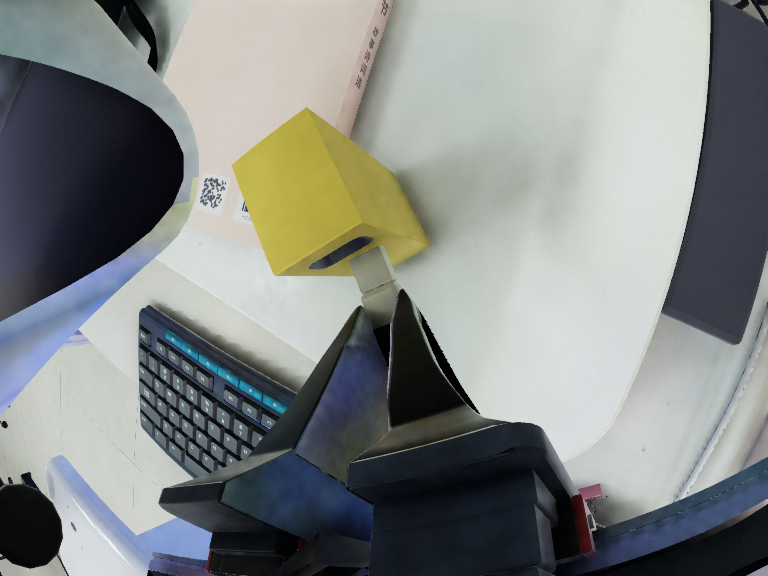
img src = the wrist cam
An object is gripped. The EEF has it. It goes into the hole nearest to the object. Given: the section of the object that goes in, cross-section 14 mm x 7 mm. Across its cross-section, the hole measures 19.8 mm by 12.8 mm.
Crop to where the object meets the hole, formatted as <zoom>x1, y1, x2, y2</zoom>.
<zoom>270, 160, 460, 350</zoom>
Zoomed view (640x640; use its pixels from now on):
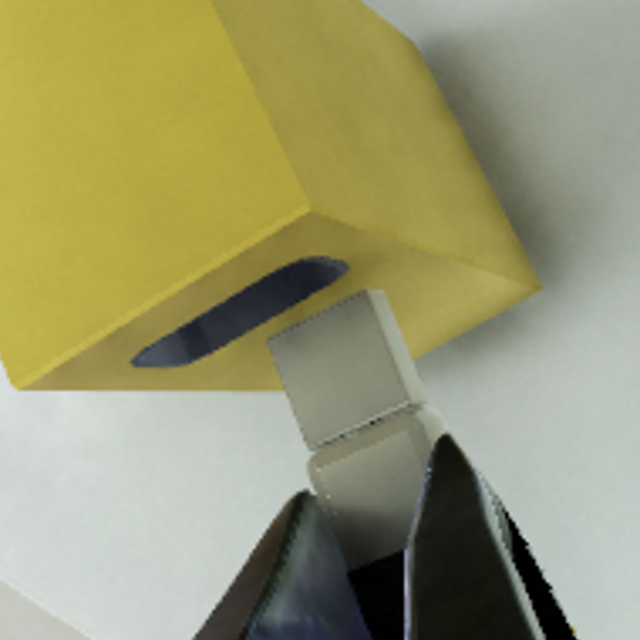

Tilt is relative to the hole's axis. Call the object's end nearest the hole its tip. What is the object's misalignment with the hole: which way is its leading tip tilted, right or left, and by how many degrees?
Right, 4 degrees

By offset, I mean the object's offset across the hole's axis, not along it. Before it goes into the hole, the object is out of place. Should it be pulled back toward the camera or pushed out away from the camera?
Pulled back

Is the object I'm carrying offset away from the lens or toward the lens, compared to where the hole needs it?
It's offset away from the lens.

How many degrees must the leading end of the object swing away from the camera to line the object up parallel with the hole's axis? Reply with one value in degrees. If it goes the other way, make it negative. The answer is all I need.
1

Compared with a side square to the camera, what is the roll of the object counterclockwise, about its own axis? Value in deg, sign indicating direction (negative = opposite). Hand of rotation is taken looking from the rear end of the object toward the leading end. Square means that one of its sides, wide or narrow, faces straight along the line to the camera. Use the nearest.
23

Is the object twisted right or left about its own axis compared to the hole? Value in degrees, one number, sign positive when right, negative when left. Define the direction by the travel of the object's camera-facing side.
-4

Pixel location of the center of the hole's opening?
(240, 315)

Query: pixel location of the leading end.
(323, 313)

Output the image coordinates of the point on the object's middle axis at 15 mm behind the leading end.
(380, 456)

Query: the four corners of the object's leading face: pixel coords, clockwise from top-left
(262, 338), (366, 286), (385, 289), (284, 339)

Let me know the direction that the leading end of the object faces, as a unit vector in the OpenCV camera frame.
[-0.36, -0.92, 0.11]

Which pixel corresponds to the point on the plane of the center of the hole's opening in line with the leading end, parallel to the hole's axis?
(312, 290)

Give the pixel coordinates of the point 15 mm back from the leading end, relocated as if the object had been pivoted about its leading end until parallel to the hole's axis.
(390, 452)
